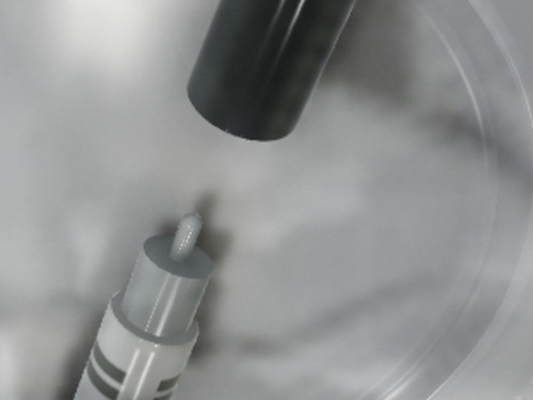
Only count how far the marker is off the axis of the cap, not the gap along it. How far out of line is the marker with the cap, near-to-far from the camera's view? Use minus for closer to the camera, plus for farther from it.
+5.8 mm
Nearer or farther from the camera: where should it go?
nearer
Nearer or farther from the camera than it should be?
farther
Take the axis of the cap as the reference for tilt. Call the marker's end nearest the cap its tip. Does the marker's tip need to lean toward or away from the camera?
It needs to lean toward the camera.
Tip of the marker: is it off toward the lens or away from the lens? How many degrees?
Away from the lens, 14.7°
